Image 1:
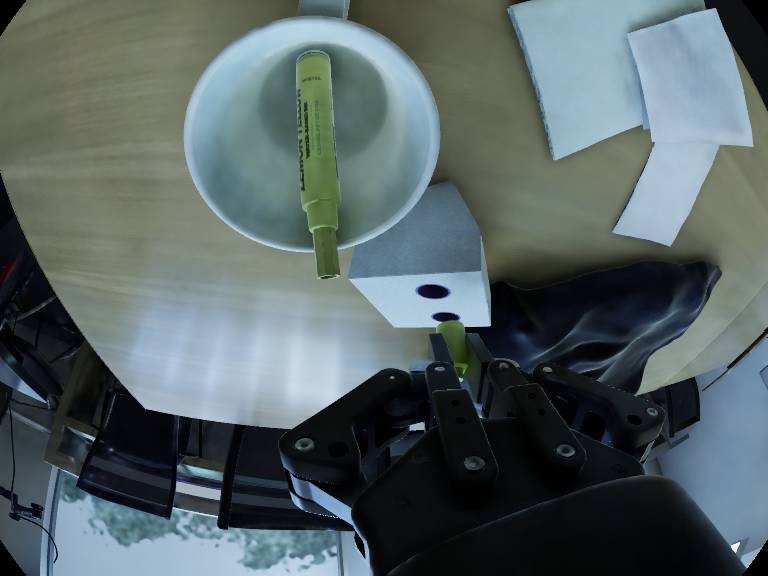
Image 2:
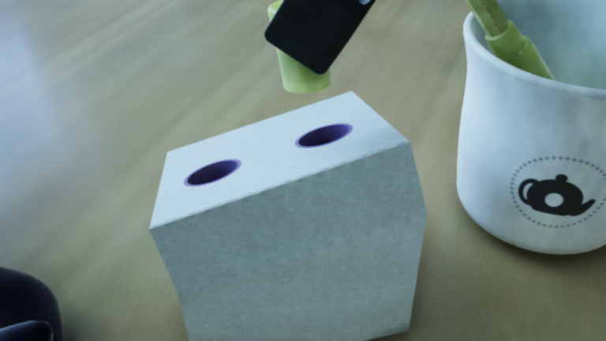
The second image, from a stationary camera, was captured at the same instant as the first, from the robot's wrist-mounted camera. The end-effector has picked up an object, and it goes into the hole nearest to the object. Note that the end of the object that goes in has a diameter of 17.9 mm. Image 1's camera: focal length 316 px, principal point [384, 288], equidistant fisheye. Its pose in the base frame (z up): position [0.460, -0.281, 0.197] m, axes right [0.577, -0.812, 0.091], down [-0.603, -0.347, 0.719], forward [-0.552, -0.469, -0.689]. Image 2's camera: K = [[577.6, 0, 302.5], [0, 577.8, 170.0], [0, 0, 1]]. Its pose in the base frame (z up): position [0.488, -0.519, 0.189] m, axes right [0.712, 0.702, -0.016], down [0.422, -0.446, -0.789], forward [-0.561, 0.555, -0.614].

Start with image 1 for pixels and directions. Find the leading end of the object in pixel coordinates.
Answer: [450, 327]
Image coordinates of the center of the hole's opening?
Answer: [433, 291]
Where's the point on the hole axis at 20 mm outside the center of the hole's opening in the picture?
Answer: [430, 323]
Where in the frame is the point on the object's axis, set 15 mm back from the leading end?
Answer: [452, 351]
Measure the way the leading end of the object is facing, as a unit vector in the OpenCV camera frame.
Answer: [0.03, -0.80, 0.60]
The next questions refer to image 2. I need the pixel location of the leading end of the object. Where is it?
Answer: [307, 84]
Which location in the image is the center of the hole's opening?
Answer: [323, 135]
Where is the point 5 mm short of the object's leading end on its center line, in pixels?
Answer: [306, 69]
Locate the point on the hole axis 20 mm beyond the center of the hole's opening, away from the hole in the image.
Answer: [308, 82]
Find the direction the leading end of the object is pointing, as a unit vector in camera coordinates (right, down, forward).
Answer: [0.12, 0.86, 0.50]
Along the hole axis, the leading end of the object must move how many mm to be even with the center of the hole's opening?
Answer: 22 mm
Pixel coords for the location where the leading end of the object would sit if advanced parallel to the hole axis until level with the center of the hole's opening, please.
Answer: [326, 145]
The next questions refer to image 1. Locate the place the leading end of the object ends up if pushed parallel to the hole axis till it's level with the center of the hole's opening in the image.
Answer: [452, 292]
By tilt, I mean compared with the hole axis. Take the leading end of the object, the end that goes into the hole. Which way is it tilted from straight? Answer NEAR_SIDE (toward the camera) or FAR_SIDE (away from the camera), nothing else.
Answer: FAR_SIDE
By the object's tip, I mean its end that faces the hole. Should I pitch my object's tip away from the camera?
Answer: No.
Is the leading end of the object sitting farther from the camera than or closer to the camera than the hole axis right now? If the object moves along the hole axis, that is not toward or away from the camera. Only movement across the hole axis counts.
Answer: Closer
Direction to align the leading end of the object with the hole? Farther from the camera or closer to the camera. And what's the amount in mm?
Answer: Farther, 1 mm
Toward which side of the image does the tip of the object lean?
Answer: Left
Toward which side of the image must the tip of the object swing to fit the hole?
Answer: Right
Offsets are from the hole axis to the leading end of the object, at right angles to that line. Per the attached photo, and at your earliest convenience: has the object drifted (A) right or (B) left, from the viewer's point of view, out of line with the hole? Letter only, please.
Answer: A
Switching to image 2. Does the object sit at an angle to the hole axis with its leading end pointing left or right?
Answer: Left
